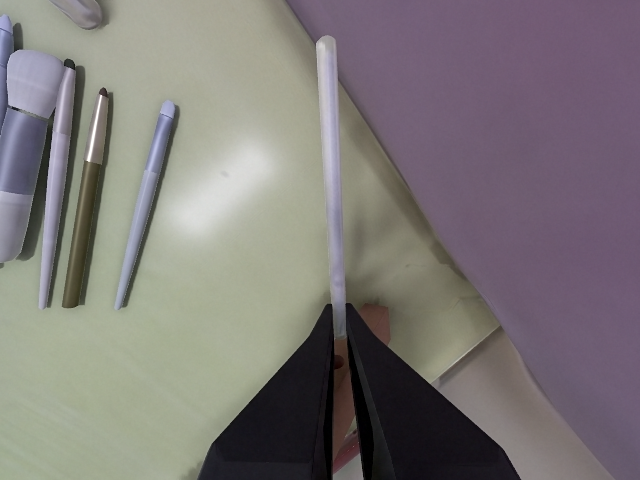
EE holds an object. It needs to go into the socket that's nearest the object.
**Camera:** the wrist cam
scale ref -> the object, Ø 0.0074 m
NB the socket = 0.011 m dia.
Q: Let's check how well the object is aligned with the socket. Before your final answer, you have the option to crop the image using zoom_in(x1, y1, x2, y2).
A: zoom_in(290, 300, 390, 400)
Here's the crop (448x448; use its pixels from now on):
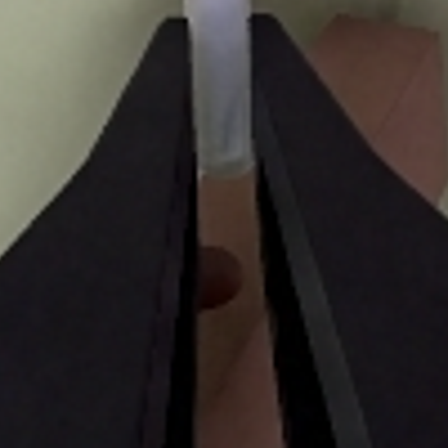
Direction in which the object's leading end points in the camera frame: [0.07, 0.95, 0.29]
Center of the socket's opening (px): (199, 276)
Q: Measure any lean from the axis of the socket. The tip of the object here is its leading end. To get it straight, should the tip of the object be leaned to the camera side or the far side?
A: Lean it 7.1° to the camera side.
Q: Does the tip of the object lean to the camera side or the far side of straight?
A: It leans to the far side, by 7.1°.
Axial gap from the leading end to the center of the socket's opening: 15.4 mm
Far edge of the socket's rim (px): (196, 244)
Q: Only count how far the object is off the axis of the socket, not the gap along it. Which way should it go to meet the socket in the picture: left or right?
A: Left
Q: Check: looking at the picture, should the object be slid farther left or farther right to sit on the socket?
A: Farther left
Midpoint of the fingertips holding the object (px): (220, 55)
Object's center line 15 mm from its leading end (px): (219, 57)
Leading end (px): (224, 163)
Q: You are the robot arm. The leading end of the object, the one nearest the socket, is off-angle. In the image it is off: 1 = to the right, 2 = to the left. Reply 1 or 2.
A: 2
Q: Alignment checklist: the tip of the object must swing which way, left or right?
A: right
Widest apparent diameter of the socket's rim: 89 px
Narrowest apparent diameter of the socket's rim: 66 px
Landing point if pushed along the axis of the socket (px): (238, 275)
